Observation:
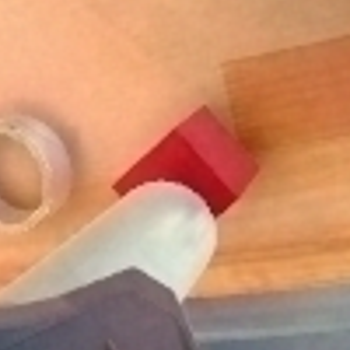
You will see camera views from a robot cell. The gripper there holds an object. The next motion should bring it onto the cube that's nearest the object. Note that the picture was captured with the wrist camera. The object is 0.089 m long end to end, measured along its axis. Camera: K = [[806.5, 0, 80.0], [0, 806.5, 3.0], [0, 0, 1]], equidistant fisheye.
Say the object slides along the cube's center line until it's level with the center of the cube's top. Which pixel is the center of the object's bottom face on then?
(186, 208)

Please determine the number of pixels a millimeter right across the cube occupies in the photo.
3.3

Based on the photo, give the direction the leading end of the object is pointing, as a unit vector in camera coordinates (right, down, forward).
[0.37, -0.03, 0.93]

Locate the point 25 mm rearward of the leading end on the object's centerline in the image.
(136, 261)

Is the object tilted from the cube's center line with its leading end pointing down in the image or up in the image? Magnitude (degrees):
down, 4 degrees

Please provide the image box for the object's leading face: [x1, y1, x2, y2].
[114, 180, 216, 281]

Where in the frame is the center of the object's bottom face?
(164, 231)

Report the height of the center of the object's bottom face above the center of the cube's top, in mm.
19.2 mm

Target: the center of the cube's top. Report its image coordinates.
(173, 193)

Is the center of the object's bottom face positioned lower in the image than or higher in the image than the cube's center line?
lower

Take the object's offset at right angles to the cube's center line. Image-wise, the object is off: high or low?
Low

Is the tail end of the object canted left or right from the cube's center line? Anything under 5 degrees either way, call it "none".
none

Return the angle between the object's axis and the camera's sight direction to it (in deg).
24 degrees

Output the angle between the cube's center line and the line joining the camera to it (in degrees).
26 degrees
